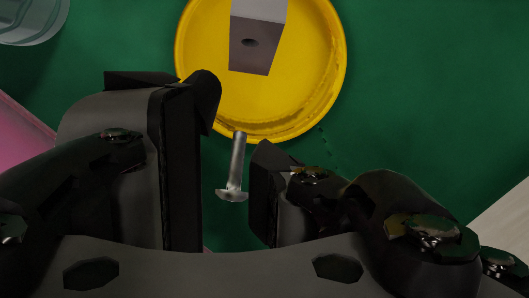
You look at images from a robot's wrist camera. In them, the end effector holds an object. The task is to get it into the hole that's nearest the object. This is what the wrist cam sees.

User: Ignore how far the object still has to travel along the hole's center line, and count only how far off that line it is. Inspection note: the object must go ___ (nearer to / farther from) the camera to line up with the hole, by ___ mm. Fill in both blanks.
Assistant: Farther from, 1.6 mm
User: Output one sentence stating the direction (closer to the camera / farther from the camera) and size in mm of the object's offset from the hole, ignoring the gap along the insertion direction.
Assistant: The object is 1.6 mm closer to the camera.
